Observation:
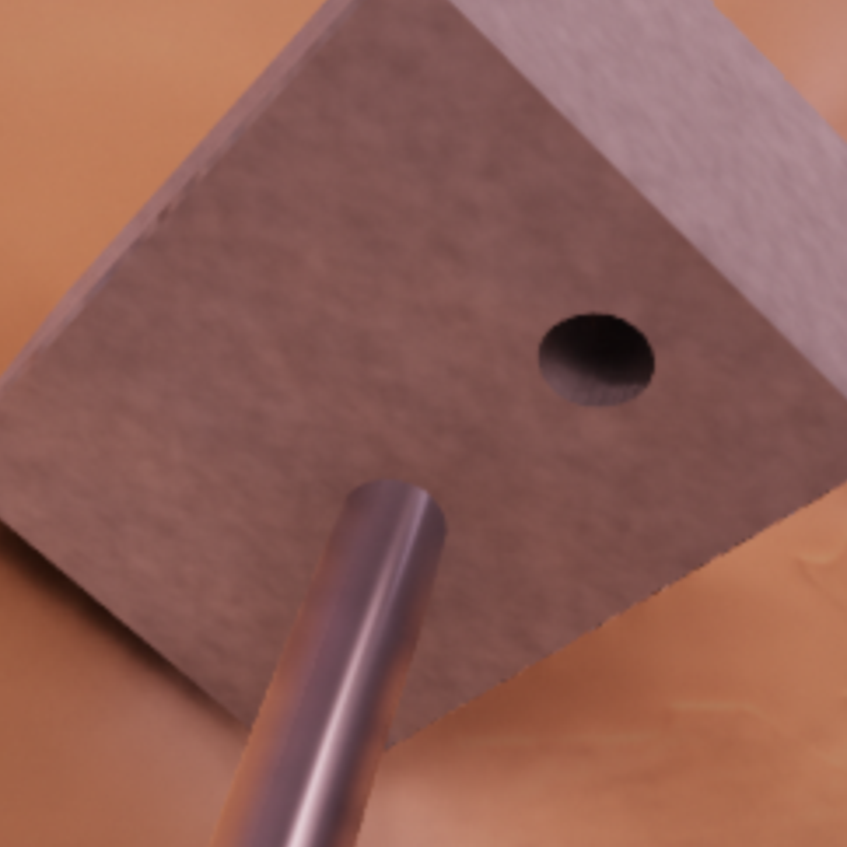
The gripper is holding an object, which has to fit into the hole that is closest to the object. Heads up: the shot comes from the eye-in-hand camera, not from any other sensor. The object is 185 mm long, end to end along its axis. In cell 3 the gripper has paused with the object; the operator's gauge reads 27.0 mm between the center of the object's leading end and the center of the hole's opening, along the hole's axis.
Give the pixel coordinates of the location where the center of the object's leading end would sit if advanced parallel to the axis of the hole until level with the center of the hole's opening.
[484, 324]

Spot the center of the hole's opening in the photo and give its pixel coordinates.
[595, 361]

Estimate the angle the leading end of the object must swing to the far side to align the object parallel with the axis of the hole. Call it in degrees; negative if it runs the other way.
-4

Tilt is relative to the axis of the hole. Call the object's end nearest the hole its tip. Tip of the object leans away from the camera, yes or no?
Yes

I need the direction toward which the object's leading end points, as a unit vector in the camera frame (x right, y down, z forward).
[0.28, -0.65, 0.70]

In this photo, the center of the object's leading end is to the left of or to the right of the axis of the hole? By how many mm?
9.4 mm left

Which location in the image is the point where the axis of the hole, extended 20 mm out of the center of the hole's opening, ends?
[539, 509]

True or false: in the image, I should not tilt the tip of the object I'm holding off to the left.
True

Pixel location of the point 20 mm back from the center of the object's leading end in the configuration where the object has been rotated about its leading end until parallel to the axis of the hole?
[305, 712]

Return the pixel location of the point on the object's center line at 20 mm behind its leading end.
[336, 706]

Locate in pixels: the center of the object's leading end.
[392, 523]

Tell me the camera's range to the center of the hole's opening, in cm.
14.5 cm
